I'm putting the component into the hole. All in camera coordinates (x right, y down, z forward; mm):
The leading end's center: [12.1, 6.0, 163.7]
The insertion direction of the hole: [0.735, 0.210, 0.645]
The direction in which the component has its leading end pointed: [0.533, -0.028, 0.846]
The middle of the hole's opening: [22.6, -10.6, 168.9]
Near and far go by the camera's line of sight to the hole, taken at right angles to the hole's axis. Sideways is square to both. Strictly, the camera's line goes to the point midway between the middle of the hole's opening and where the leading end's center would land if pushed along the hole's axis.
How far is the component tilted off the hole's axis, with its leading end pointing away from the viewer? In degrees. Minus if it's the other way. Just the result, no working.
19.6
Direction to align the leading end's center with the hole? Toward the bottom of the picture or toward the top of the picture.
up
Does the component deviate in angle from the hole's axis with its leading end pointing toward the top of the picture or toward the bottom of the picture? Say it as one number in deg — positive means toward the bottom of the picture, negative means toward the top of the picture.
-8.8
